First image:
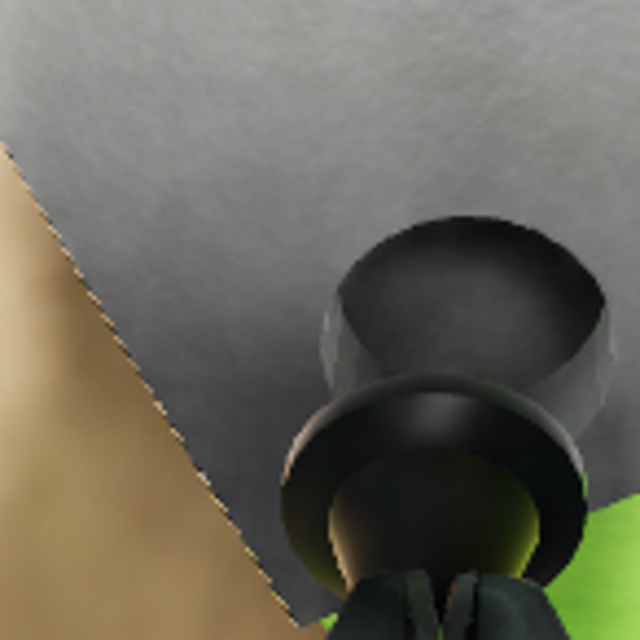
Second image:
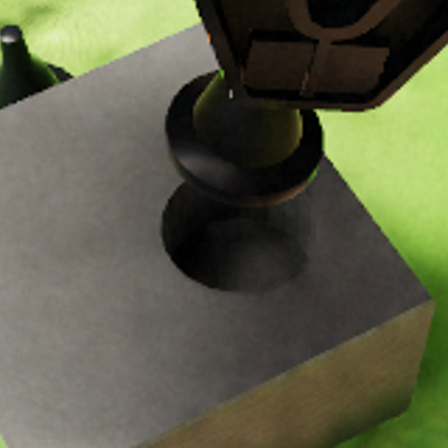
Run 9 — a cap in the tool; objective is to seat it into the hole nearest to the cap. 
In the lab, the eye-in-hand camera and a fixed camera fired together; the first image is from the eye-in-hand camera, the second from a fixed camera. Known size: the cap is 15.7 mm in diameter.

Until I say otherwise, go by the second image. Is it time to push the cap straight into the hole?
Not yet. Tilt the cap's rear end 9° left, pivoting on its leading end. Shift the cap 1.5 mm farther from the camera. Then push it straight in.
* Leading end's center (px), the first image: (435, 479)
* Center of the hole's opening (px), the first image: (469, 351)
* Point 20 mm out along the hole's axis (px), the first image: (461, 535)
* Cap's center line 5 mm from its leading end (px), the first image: (432, 543)
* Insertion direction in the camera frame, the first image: [0.04, -0.28, 0.96]
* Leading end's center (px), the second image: (241, 149)
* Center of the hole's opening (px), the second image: (239, 225)
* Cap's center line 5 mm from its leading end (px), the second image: (249, 114)
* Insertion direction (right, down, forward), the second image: [0.03, 0.40, 0.92]
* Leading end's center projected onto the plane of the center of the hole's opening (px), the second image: (240, 237)
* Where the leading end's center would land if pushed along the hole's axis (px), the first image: (443, 352)
